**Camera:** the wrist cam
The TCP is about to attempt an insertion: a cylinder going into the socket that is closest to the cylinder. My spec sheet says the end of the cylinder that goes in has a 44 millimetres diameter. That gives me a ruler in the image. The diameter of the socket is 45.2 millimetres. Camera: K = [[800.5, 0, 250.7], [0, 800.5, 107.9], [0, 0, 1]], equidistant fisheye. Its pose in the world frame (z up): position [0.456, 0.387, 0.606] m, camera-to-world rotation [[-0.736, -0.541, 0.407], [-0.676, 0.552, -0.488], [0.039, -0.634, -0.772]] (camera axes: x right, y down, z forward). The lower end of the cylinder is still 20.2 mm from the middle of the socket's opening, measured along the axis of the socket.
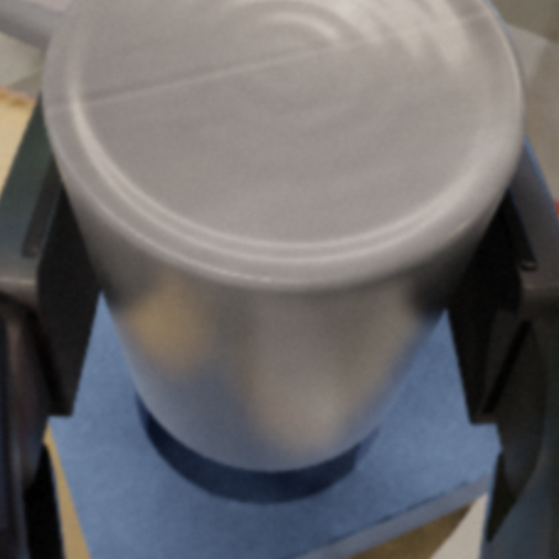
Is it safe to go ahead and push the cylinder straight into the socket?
Yes. It's lined up and straight, so slide it straight in.

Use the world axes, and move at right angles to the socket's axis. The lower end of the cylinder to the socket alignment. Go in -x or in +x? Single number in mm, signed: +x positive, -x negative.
-0.1

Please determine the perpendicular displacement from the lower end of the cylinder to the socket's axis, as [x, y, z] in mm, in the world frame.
[-0.1, 0.1, 0.0]

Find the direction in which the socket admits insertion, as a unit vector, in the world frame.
[0.00, 0.00, -1.00]

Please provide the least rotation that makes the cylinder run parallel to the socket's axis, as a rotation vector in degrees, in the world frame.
[2, 0, 0]

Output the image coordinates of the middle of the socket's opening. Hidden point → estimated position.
(261, 378)

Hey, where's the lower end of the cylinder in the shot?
(267, 332)

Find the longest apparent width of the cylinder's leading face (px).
285 px

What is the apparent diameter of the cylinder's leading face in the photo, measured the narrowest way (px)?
261 px

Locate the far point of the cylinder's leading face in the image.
(285, 210)

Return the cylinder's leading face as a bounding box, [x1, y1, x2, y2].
[125, 209, 408, 472]

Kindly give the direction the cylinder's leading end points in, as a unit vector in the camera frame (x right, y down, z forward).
[-0.02, 0.61, 0.79]

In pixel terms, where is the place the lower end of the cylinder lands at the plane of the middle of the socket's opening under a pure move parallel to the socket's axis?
(261, 377)

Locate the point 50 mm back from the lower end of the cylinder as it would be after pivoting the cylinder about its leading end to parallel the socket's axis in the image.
(296, 130)
